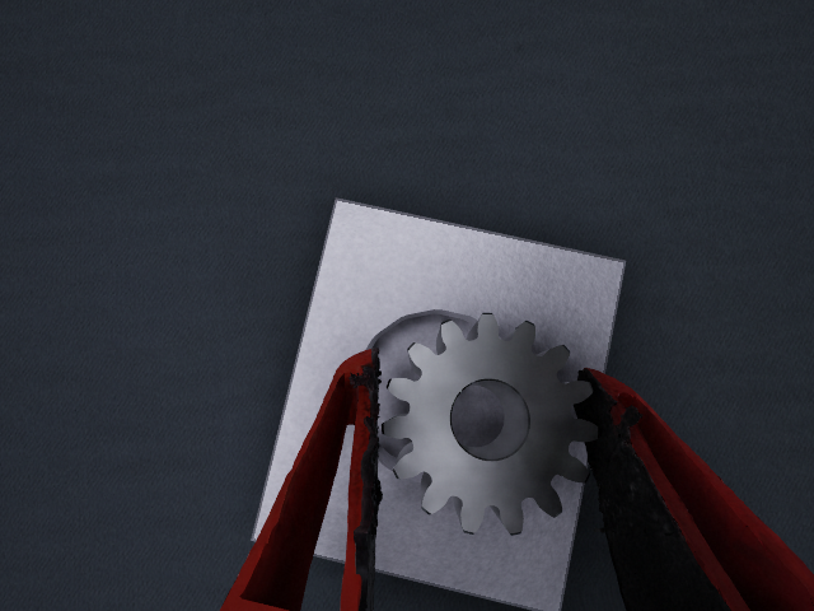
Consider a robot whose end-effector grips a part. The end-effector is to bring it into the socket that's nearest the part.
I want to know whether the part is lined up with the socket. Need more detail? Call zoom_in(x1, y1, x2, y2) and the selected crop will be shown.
zoom_in(220, 90, 670, 540)
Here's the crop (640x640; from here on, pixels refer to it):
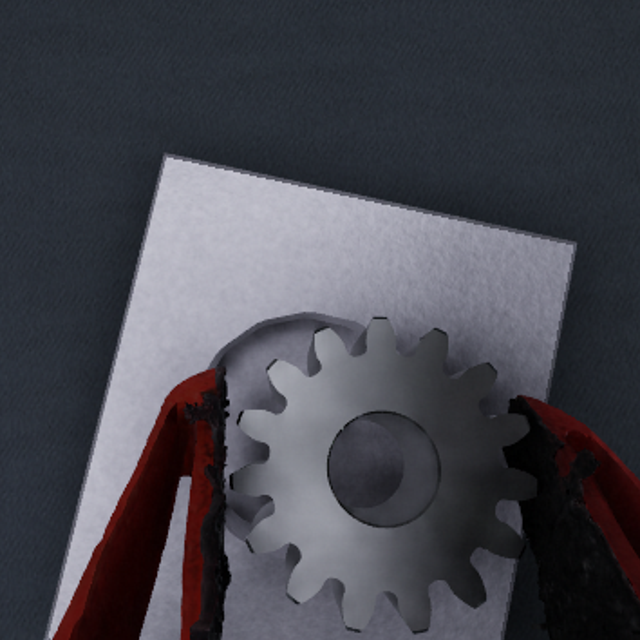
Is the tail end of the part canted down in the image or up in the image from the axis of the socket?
up
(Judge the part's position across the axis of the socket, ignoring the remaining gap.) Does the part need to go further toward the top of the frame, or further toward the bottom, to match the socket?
Further toward the top
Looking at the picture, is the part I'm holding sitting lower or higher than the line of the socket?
lower
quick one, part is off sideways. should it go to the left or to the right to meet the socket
to the left
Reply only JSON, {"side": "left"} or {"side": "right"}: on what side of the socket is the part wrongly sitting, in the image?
{"side": "right"}
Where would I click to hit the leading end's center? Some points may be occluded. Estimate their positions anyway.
(361, 463)
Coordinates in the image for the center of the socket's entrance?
(308, 434)
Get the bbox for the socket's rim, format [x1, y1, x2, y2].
[187, 312, 430, 560]
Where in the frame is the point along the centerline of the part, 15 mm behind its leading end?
(373, 466)
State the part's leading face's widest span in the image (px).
250
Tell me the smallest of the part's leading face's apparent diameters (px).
238
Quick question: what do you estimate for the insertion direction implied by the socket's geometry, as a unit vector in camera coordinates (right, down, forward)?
[0.02, 0.09, 1.00]
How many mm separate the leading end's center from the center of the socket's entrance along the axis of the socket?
Hard to tell from nearly end-on: probably 0 to 12 mm. A look from the side would settle it.
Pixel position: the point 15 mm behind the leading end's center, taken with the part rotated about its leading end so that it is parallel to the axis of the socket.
(373, 478)
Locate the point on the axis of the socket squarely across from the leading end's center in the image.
(309, 437)
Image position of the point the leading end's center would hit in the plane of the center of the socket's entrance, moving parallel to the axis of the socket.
(357, 459)
